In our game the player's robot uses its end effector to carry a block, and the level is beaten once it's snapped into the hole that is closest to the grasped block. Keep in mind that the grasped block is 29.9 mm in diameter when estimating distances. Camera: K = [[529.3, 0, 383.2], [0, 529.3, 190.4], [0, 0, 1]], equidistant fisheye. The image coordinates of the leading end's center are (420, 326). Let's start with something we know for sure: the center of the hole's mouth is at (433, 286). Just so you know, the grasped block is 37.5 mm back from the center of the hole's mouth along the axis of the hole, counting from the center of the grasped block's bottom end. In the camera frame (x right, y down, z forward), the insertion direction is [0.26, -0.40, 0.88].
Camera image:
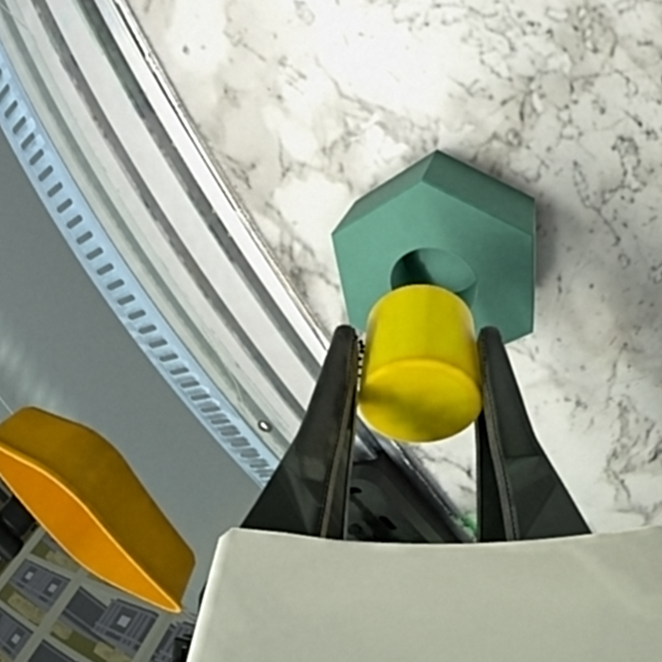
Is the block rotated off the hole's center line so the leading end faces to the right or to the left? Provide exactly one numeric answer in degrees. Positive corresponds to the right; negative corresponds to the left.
-12
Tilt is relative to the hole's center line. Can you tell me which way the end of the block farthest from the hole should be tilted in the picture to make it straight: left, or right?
Left
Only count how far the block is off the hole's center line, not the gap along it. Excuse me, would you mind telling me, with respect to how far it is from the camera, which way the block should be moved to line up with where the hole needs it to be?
Farther from the camera
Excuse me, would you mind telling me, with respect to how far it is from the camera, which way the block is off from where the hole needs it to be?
Too near the camera
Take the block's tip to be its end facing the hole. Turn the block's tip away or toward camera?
toward
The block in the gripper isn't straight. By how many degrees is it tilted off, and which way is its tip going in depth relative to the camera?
3°, tip away from the camera
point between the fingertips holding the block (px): (421, 335)
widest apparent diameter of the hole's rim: 88 px
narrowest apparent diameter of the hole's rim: 72 px
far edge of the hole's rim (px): (422, 318)
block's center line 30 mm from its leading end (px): (420, 403)
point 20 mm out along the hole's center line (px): (421, 320)
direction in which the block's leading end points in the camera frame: [0.05, -0.41, 0.91]
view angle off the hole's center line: 36°
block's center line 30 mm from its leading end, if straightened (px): (393, 401)
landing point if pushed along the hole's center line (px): (442, 258)
